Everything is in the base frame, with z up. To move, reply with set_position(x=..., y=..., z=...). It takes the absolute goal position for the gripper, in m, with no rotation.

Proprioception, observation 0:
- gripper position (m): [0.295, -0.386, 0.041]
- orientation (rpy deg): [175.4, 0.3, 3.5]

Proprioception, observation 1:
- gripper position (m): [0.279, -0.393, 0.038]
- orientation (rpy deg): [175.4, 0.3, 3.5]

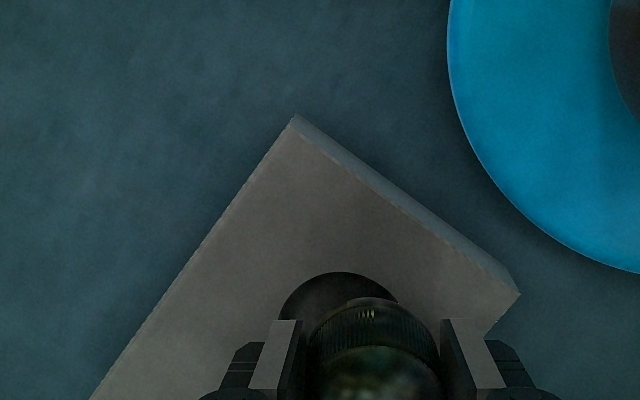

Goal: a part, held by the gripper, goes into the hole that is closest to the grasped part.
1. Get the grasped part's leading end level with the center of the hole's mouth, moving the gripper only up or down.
set_position(x=0.279, y=-0.393, z=0.028)

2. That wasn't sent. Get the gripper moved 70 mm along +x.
set_position(x=0.349, y=-0.393, z=0.038)
